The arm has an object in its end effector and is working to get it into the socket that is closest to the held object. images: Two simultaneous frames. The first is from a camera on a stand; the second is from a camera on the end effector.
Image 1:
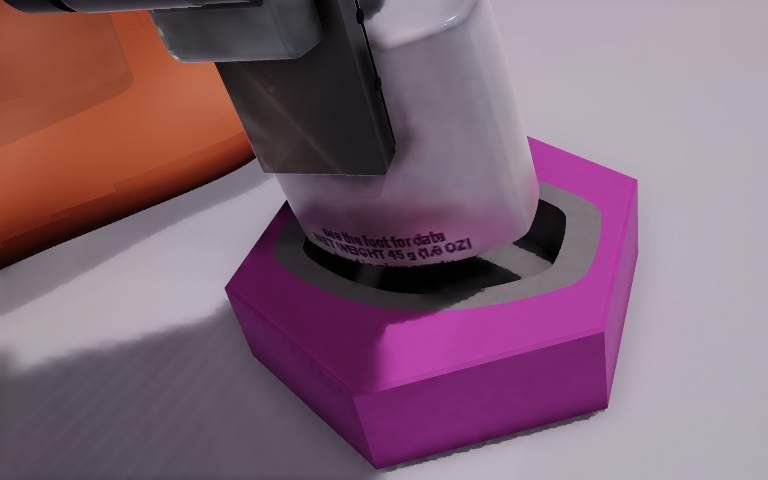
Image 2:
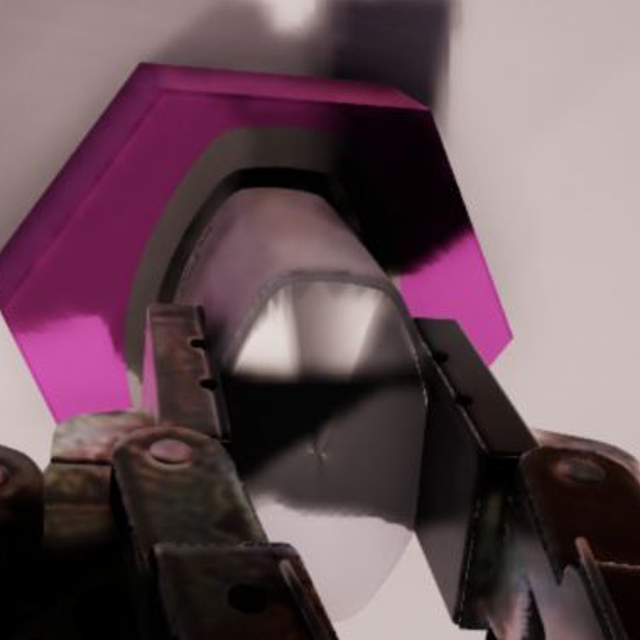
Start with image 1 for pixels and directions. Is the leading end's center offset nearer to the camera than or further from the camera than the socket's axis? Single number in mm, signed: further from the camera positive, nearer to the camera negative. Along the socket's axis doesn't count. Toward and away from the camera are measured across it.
-1.2

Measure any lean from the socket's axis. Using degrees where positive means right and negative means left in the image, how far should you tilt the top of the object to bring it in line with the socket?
7°

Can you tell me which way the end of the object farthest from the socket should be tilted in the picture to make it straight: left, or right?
Right

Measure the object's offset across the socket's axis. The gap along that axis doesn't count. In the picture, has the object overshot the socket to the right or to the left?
It has overshot to the left.

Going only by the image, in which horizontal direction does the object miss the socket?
Leftward

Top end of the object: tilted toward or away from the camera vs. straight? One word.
toward

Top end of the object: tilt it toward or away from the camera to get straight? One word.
away
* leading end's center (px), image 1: [418, 210]
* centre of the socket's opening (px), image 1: [431, 231]
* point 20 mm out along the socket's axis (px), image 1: [413, 147]
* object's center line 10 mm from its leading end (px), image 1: [403, 171]
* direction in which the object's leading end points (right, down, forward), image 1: [0.31, 0.68, 0.66]
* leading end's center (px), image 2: [264, 334]
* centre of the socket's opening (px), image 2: [263, 324]
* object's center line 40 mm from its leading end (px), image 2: [309, 436]
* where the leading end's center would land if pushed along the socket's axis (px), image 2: [254, 318]
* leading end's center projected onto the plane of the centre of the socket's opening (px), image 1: [423, 236]

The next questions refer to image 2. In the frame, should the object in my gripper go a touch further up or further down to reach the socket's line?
down

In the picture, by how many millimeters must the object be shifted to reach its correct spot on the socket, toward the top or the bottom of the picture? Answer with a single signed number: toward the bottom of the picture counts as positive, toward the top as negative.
+1.1 mm
